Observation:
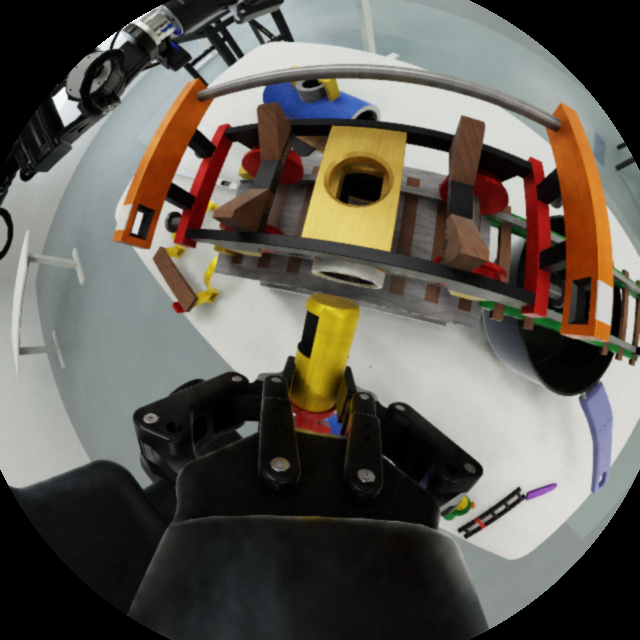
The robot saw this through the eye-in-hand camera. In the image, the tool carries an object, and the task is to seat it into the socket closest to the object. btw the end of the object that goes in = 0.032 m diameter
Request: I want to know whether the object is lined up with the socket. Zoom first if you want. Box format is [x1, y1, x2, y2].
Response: [180, 240, 470, 530]
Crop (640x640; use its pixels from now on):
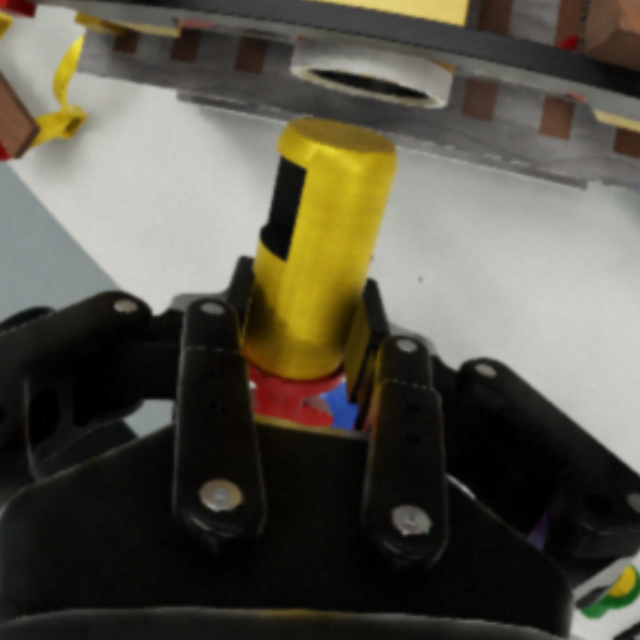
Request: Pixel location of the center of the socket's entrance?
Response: [368, 86]
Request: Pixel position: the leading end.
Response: [342, 134]
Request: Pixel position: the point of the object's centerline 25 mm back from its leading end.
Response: [321, 222]
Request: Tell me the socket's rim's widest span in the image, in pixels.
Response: 137 px
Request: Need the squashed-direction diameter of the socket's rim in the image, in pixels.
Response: 17 px
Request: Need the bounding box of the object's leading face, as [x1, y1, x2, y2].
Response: [285, 117, 398, 154]
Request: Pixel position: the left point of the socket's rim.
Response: [300, 72]
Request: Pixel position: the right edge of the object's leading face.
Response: [398, 148]
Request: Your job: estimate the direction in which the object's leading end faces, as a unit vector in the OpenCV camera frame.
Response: [0.21, -0.92, -0.32]
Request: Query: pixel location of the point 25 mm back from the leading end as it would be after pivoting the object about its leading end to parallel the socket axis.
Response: [321, 229]
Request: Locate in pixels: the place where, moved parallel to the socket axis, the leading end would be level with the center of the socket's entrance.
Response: [353, 84]
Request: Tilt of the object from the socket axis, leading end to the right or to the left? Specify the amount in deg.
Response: right, 1.1 deg
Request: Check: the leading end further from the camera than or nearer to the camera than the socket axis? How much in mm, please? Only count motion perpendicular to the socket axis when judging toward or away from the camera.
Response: Hard to tell from this view: probably between 5.0 mm nearer and 14.0 mm further. A closer look or another angle would help.
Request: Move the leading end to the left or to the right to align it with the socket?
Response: right
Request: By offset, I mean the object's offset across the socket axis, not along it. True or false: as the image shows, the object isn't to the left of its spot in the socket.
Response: False
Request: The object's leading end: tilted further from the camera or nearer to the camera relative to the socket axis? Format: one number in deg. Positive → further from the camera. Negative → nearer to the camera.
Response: -14.8
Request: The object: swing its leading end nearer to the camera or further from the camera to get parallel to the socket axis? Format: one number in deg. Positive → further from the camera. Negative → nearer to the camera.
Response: 14.8
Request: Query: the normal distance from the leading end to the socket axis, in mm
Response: 4.0 mm
